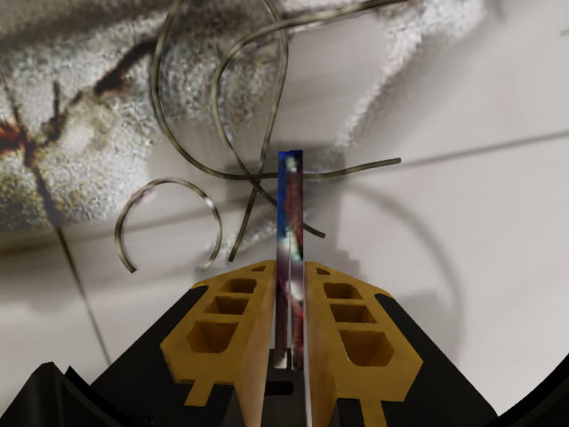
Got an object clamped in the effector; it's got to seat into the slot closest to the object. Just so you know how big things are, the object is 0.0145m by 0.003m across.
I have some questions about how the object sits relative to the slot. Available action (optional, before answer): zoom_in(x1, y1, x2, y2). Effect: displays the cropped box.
zoom_in(200, 250, 370, 420)
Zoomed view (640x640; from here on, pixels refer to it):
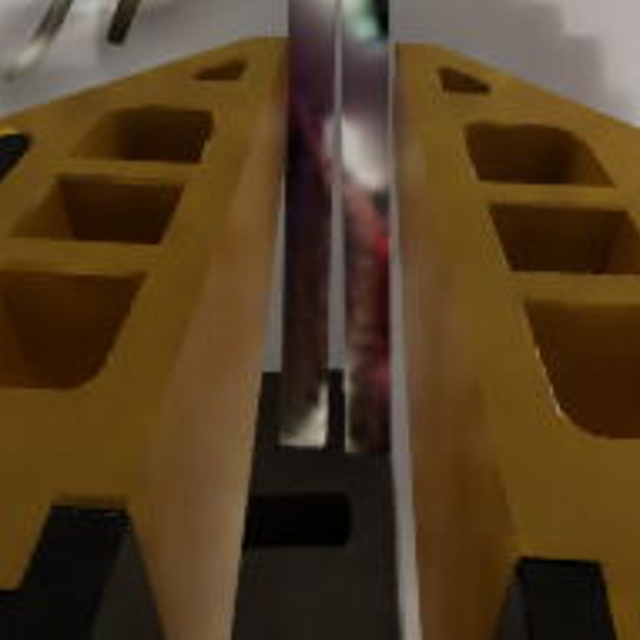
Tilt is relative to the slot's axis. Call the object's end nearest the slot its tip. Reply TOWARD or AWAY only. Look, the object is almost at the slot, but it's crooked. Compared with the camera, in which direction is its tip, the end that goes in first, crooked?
TOWARD
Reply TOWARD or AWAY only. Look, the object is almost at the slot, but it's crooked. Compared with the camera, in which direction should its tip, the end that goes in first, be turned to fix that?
AWAY
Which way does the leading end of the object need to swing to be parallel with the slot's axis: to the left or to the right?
right
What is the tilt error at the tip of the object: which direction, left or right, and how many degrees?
Left, 5°
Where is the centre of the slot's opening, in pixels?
[281, 520]
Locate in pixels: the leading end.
[335, 444]
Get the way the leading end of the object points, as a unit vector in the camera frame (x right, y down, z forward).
[0.00, 1.00, 0.07]
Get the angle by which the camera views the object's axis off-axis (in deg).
49
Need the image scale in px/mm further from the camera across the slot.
7.3
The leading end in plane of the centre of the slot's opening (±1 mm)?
no
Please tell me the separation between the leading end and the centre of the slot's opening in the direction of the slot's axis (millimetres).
11
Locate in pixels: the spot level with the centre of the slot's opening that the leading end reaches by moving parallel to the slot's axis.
[342, 517]
